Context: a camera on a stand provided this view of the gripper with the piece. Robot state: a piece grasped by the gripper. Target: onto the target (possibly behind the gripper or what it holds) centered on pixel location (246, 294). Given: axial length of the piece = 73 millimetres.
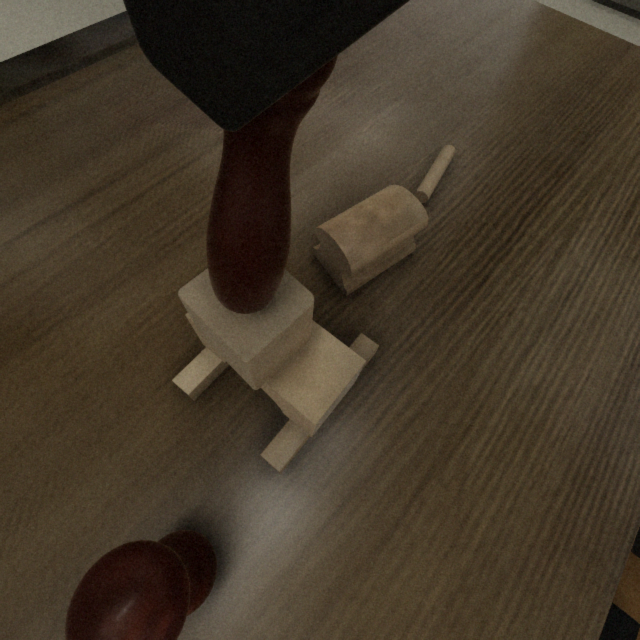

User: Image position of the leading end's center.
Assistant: (244, 288)

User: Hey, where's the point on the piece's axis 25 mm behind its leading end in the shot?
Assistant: (250, 231)

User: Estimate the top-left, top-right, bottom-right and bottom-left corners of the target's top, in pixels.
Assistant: (173, 290), (248, 236), (319, 298), (245, 363)

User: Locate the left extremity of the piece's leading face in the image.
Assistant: (213, 292)

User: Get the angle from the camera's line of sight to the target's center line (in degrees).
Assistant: 31

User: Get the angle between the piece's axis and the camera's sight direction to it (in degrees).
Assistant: 30

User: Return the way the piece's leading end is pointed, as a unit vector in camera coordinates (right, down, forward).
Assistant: [-0.23, 0.42, 0.88]

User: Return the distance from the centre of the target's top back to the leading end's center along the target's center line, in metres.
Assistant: 0.003

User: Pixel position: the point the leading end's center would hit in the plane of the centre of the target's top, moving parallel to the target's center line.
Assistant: (245, 293)

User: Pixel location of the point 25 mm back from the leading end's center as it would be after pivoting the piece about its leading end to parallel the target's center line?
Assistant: (230, 229)

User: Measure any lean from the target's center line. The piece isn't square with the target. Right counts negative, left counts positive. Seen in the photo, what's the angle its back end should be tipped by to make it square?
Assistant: 9°

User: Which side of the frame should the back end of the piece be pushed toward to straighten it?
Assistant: Left

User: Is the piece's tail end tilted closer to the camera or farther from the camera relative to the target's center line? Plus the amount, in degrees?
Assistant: 3 deg closer

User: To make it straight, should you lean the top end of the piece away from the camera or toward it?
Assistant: away
